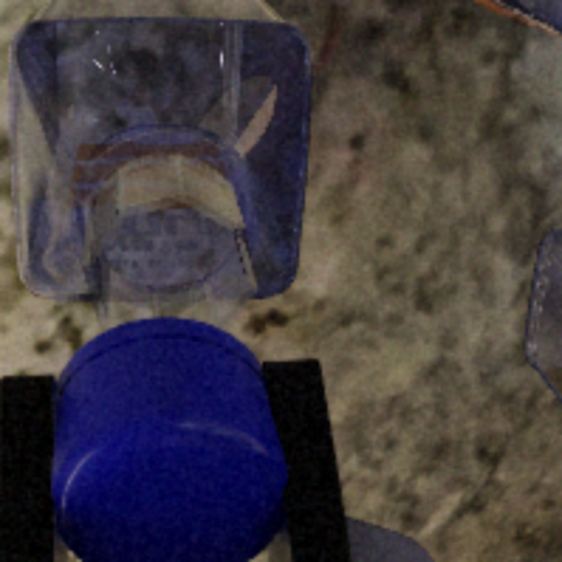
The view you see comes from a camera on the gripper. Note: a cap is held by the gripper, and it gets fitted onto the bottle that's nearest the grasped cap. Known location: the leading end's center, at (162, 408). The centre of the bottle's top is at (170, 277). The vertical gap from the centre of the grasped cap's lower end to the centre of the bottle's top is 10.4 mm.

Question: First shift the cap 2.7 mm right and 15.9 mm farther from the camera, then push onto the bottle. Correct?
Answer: Not yet. That move goes the wrong way. Swing the cap's back end 6° closer to the camera, pivoting on its leading end. Move the cap 2.7 mm right and 15.9 mm closer to the camera. Then guide it straight on.
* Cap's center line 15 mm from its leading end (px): (168, 479)
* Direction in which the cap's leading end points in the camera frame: [-0.10, -0.53, 0.84]
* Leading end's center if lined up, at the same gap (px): (173, 309)
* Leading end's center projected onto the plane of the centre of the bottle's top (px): (159, 372)
